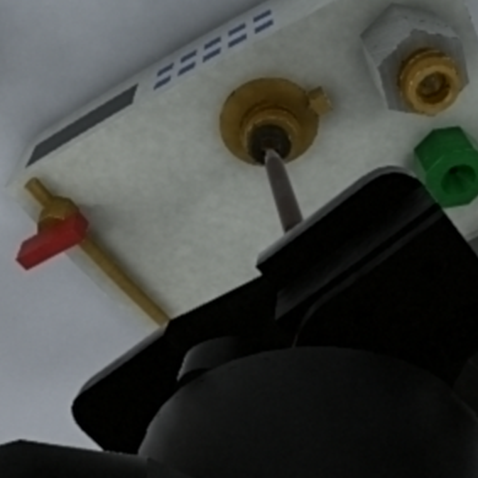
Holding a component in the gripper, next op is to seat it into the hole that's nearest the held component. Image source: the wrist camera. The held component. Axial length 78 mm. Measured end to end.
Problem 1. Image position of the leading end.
(270,153)

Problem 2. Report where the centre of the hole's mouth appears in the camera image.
(270,148)

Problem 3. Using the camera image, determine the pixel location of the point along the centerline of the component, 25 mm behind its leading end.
(280,183)

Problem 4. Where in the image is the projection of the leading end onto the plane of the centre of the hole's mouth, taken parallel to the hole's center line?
(270,149)

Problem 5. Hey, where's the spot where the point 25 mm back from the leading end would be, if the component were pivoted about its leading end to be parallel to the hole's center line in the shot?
(275,188)

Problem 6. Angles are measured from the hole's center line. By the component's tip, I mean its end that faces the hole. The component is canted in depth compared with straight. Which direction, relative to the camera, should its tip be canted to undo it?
Toward the camera

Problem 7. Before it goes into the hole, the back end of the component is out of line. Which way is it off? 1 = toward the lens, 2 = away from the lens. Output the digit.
1

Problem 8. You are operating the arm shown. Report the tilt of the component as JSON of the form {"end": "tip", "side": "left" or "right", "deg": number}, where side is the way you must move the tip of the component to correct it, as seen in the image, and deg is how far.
{"end": "tip", "side": "right", "deg": 4.7}

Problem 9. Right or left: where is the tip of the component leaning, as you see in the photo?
left

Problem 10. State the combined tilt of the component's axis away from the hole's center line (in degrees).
7.0°
